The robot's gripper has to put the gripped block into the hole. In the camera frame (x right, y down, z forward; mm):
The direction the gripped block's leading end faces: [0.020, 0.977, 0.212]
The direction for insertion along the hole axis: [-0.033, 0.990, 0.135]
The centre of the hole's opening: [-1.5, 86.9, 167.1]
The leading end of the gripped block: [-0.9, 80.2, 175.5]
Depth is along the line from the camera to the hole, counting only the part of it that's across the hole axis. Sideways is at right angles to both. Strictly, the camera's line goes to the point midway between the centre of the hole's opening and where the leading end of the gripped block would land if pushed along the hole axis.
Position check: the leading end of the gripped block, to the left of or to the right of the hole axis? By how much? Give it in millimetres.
Right, 0.3 mm
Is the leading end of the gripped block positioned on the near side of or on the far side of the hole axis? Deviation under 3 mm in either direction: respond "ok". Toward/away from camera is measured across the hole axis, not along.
Far side
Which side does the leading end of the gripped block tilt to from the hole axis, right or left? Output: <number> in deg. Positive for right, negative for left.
3.0
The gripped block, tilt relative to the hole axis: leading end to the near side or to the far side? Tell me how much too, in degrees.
Far side, 4.6°
